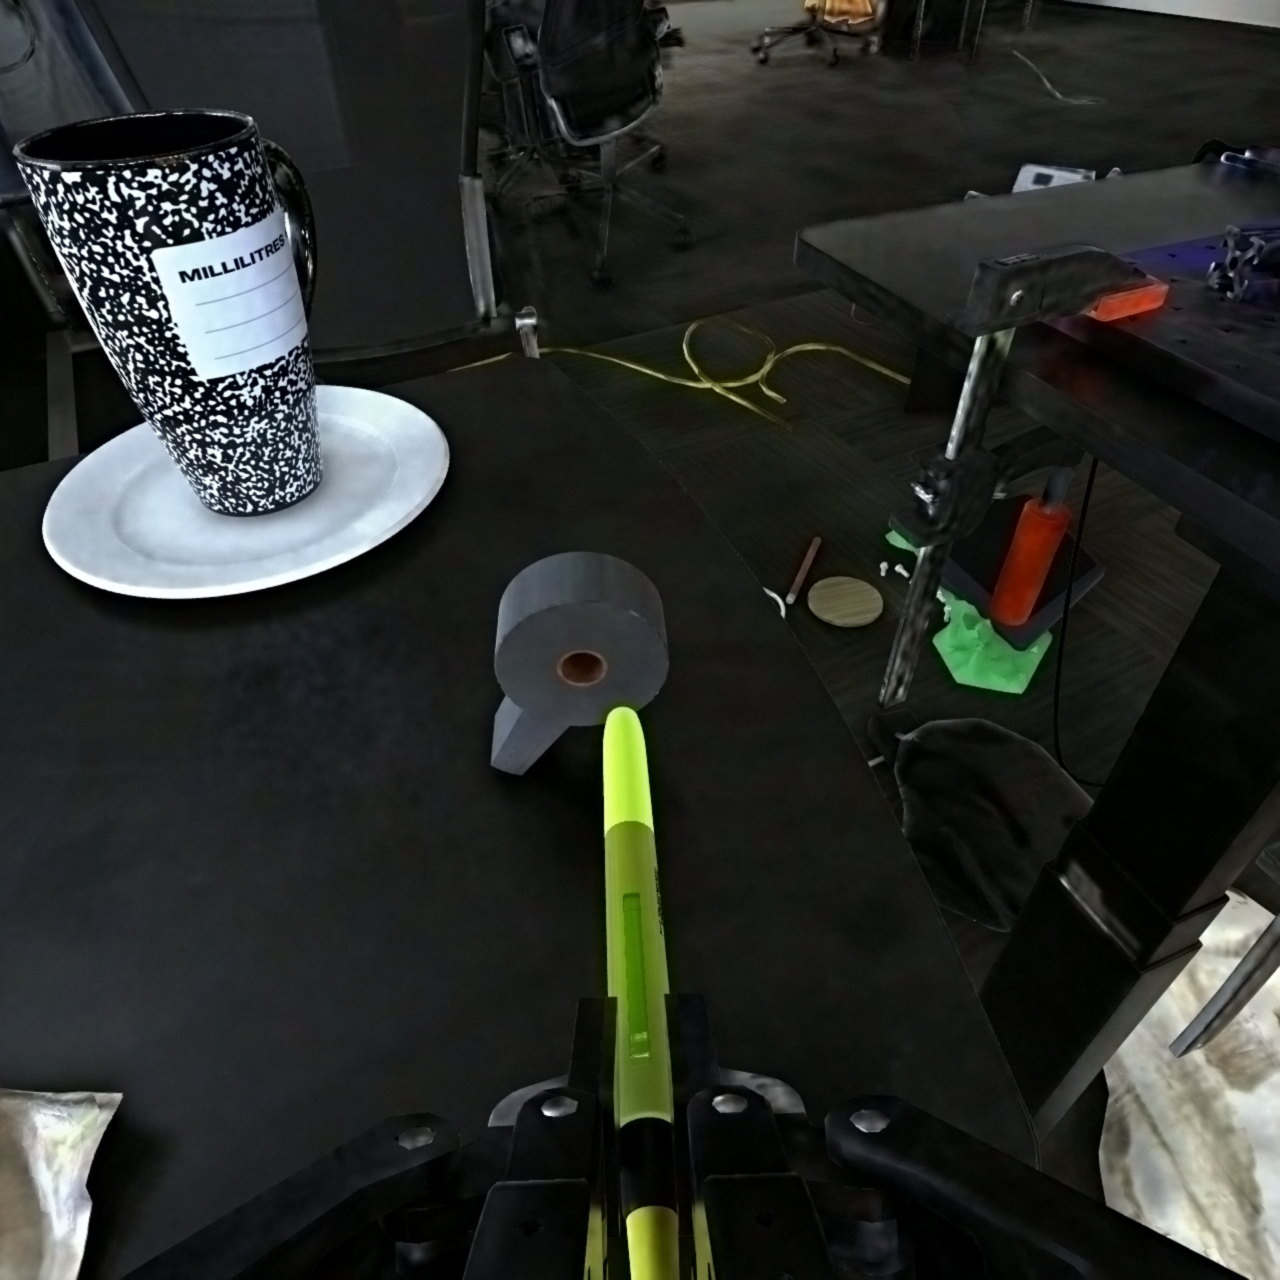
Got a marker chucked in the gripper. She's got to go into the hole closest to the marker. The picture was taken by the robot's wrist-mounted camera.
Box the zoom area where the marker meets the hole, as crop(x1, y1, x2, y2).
crop(500, 610, 770, 880)
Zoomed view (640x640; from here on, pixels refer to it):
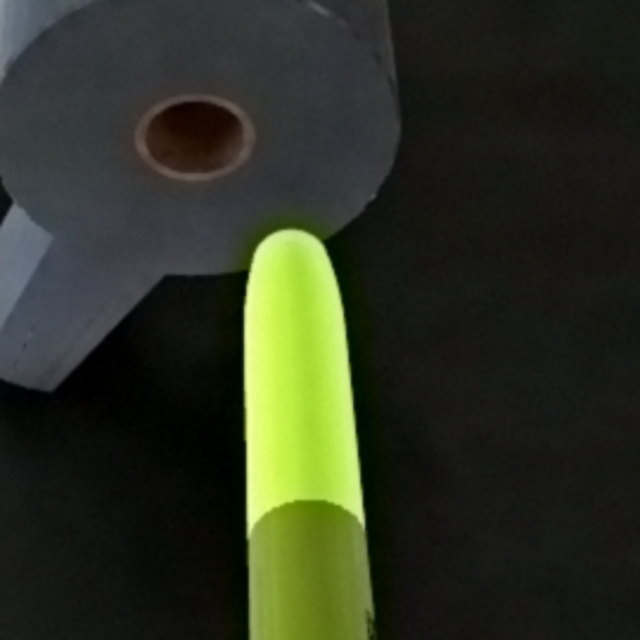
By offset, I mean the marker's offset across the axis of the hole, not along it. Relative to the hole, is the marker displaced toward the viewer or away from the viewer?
Away from the viewer
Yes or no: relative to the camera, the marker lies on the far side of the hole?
Yes
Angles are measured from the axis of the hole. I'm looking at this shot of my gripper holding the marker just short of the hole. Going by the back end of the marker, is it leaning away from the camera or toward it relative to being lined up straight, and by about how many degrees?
Toward the camera, 11°
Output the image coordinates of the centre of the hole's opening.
[195, 138]
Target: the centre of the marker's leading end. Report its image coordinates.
[290, 254]
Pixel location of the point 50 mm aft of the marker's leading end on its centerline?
[306, 536]
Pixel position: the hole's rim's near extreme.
[193, 101]
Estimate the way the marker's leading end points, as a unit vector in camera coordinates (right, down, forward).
[-0.05, -0.52, 0.85]
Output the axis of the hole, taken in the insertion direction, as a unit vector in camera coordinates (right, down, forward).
[-0.06, -0.67, 0.74]
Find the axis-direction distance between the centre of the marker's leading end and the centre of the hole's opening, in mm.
17.8 mm
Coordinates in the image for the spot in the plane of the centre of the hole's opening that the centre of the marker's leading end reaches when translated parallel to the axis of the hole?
[284, 155]
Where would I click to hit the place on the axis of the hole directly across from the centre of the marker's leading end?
[196, 237]
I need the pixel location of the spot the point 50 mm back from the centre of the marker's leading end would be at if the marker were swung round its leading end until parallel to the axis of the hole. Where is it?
[310, 595]
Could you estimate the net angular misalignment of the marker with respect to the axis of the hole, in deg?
11 deg
